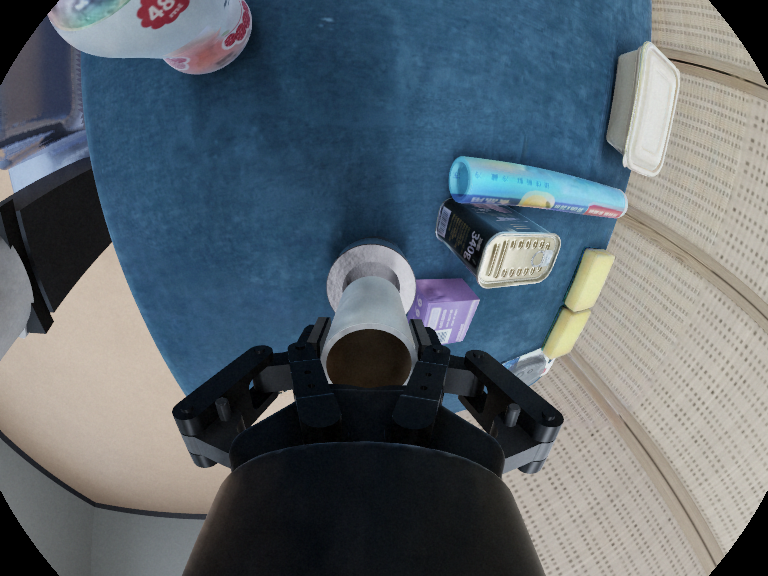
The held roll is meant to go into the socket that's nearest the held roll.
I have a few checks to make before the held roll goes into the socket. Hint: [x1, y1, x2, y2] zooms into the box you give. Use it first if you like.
[280, 190, 490, 400]
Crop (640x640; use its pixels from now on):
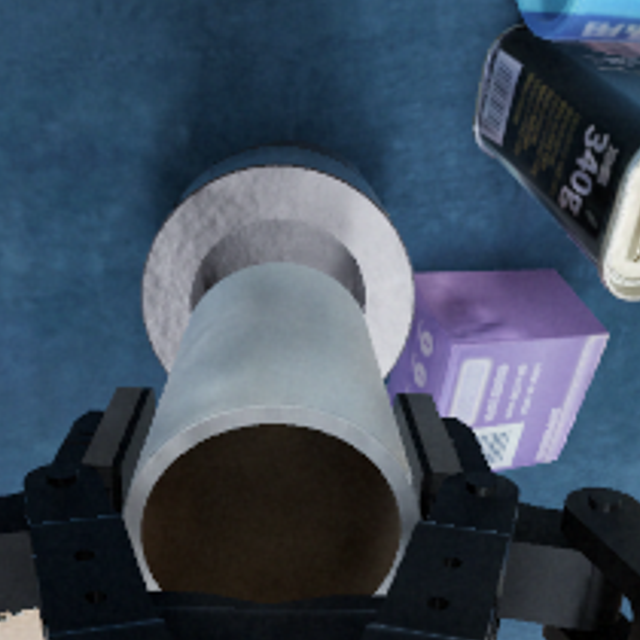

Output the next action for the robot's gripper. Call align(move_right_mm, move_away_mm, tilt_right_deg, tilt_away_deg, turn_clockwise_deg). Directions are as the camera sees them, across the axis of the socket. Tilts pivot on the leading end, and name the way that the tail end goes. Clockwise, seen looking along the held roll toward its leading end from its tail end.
align(0.0, -3.3, 0, 1, 0)

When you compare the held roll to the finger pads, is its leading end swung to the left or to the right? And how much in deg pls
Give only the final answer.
0.0 deg

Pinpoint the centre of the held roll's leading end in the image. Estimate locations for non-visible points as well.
(276, 349)

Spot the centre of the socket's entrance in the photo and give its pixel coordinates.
(277, 301)

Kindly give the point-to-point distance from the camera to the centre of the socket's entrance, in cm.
26.1 cm

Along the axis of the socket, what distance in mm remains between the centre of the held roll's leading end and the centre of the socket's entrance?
Hard to tell from this far: roughly 29 to 56 mm. A closer look would help.

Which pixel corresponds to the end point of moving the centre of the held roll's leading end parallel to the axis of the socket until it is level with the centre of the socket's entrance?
(277, 312)
